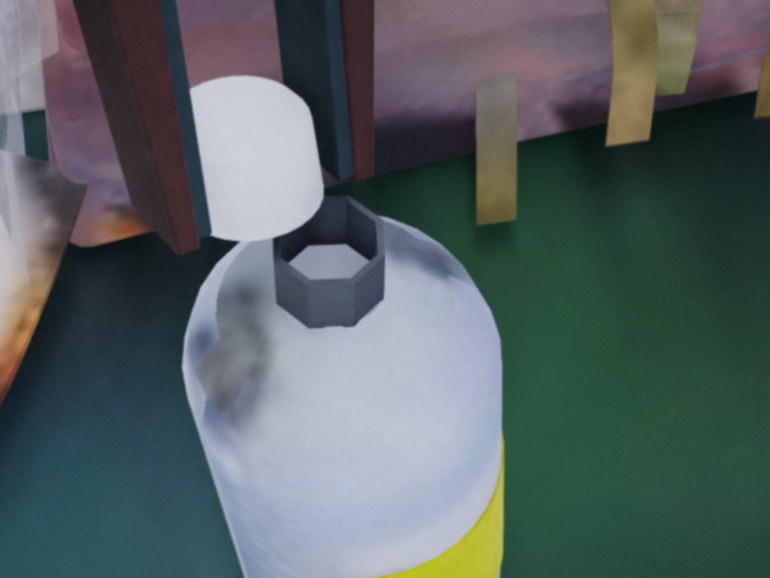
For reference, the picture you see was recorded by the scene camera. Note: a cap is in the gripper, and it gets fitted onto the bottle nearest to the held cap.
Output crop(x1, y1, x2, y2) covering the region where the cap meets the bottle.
crop(30, 10, 420, 400)
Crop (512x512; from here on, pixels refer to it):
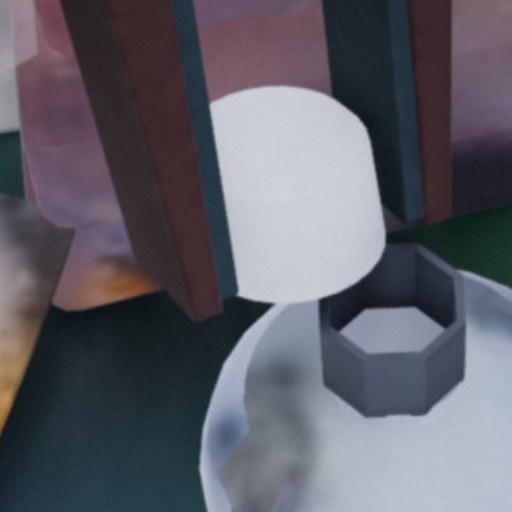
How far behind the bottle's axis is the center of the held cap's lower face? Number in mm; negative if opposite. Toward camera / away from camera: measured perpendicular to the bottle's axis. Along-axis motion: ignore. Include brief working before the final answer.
Leading end at [290, 241], bottle at [392, 300]
Gap along the axis ≈ 8.3 mm
Pushed straight on, it lands at [293, 275]
Its miss has a component of 29.4 px away from the viewer
Scale that way ≈ 5.27 px/mm
Offset = 29.4 / 5.27 = 5.6 mm
So: 5.6
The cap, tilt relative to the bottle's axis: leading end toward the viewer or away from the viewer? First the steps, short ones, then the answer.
Leading end at [290, 241]
10 mm back along its center line: [284, 187]
If it were straight, that would be at [287, 197]
The difference has a component of 11.1 px away from the viewer
At about 5.32 px/mm, that's 11.1 / 5.32 = 2.1 mm
Its rear end leans asin(2.1 / 10) = 12° that way, so its leading end points toward the viewer
So: Toward
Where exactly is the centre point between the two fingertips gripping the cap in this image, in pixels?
[290, 222]
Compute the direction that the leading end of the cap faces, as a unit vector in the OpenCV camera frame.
[0.03, 0.73, 0.68]
